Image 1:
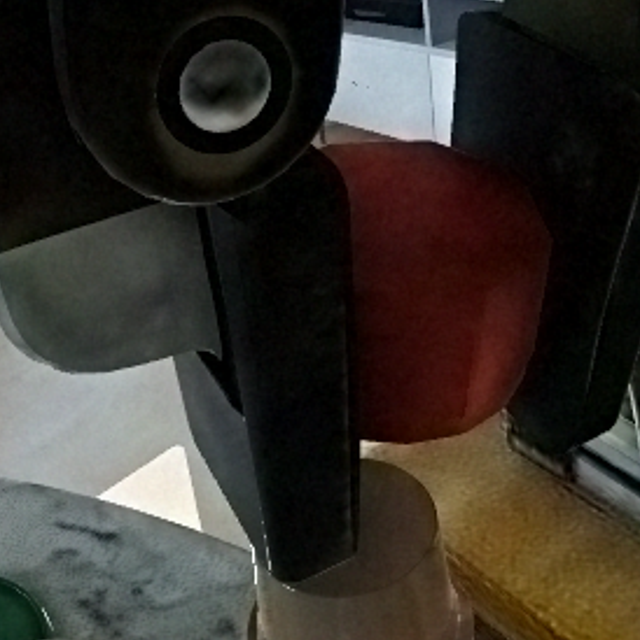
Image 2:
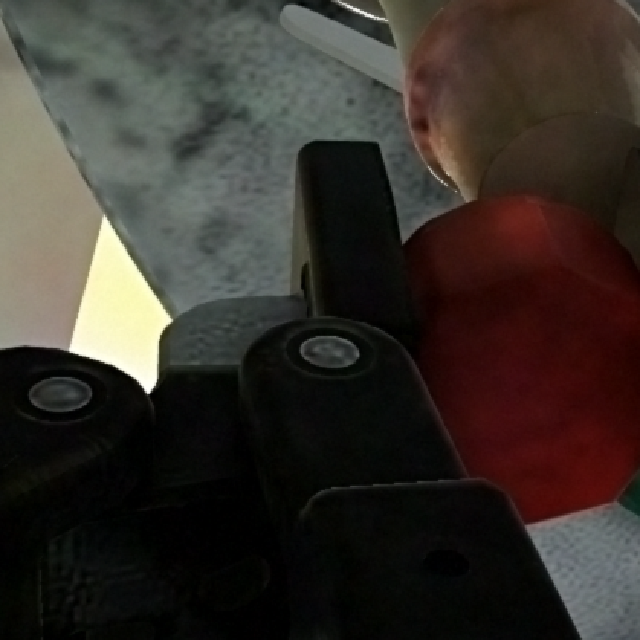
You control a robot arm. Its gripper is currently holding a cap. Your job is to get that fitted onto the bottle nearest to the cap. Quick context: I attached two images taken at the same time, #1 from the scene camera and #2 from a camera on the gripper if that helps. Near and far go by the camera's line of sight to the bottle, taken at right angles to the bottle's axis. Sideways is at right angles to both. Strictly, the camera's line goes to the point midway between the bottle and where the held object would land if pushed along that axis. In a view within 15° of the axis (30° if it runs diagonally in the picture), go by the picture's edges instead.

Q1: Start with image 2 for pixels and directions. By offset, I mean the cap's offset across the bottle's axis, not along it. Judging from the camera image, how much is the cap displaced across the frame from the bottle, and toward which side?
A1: 9.6 mm toward the left

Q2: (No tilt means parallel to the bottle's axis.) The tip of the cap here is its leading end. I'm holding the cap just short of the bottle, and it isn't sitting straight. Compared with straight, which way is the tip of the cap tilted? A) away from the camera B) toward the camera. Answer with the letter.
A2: A
